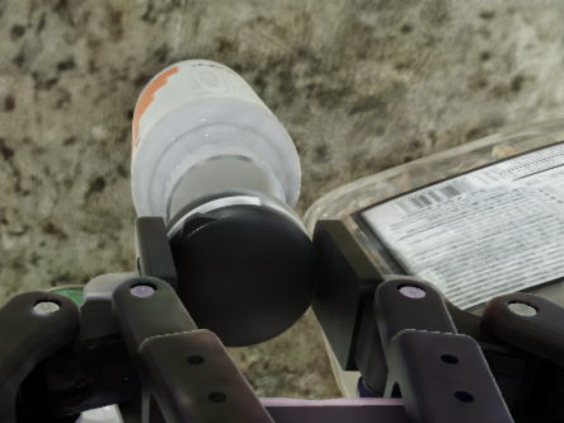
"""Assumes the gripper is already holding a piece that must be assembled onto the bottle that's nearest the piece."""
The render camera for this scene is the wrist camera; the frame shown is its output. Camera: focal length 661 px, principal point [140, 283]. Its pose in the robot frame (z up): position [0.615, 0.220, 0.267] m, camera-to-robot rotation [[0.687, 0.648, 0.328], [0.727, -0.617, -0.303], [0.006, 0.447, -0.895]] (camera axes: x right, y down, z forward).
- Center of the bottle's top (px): [225, 213]
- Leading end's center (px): [231, 257]
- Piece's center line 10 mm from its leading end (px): [236, 276]
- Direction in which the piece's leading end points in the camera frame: [-0.01, -0.52, 0.85]
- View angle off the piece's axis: 30 deg
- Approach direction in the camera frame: [-0.01, -0.45, 0.89]
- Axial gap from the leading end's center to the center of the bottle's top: 0.0051 m
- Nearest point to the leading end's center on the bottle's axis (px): [228, 220]
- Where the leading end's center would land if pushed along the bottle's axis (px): [229, 249]

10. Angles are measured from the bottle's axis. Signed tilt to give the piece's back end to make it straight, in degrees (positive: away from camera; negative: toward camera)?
-5°

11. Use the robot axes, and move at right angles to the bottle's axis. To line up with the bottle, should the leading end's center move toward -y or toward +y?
+y

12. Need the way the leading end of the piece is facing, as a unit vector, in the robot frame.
[-0.07, 0.05, -1.00]

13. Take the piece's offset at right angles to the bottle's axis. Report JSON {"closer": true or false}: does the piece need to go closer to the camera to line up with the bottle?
{"closer": true}

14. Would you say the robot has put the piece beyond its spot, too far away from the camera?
Yes

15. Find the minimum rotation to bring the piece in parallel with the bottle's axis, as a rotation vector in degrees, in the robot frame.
[-3, -4, 0]
